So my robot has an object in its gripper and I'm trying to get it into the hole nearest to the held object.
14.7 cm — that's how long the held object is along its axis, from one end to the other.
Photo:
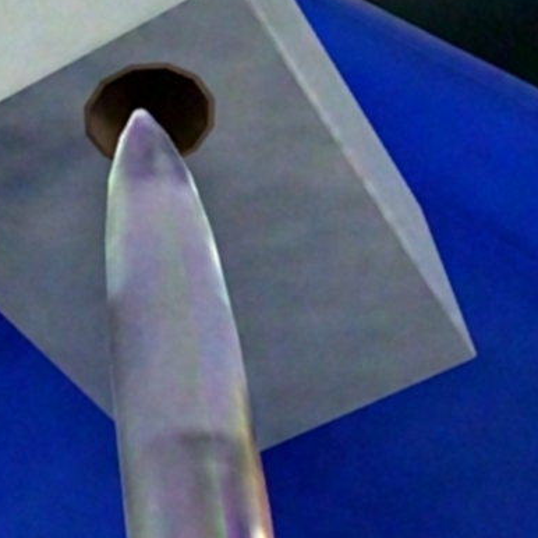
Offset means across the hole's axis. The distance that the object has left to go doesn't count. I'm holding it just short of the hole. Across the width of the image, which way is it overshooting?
To the left.
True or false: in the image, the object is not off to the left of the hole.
False
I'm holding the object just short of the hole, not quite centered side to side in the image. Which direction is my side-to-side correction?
Rightward.
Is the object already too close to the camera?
Yes
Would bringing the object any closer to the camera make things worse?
Yes
